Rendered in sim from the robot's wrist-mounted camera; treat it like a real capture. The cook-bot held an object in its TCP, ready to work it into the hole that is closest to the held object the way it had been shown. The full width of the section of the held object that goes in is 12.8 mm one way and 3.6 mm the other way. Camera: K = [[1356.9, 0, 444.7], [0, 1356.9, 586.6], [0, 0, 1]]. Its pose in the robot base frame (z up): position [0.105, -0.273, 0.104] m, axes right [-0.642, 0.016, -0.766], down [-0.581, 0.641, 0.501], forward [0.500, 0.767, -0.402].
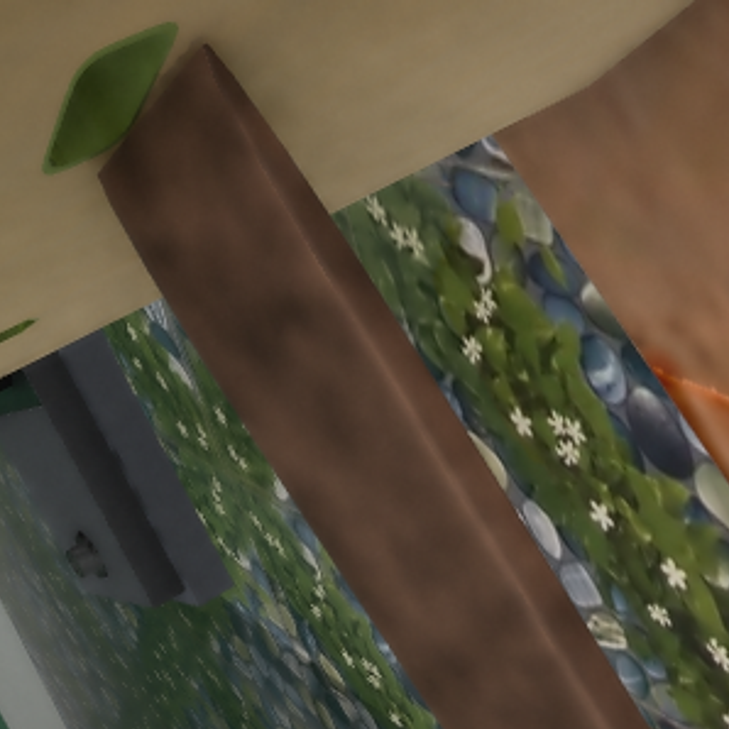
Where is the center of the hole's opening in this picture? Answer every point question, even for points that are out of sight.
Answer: (104, 106)
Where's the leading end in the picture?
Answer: (147, 113)
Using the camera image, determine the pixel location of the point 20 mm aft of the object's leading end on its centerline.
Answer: (370, 464)
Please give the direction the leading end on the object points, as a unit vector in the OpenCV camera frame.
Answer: [-0.53, -0.83, -0.16]
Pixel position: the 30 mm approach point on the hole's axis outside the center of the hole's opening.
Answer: (414, 651)
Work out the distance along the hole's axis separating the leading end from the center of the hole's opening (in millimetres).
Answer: 0.8
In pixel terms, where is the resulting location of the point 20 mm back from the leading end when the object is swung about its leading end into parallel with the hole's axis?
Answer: (351, 475)
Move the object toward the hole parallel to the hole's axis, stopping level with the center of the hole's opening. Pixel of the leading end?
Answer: (139, 97)
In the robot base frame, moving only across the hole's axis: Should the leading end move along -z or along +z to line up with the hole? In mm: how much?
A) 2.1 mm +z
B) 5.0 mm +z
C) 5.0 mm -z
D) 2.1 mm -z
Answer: A
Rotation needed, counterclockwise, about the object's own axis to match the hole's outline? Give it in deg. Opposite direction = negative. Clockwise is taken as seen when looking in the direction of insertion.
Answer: 16
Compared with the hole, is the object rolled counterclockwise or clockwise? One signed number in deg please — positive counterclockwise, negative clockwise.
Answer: -16
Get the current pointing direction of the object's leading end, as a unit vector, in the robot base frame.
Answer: [0.74, -0.67, 0.05]
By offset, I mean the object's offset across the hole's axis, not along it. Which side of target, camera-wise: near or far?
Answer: Far.
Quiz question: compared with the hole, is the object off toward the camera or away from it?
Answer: Away from it
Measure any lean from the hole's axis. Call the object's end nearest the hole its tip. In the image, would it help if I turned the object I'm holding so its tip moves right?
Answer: Yes
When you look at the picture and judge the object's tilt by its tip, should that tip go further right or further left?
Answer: The tip should go further right.
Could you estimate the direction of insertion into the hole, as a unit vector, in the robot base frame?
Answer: [0.73, -0.68, 0.00]
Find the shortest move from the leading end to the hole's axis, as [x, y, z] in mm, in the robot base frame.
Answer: [-0.6, -0.6, 2.1]
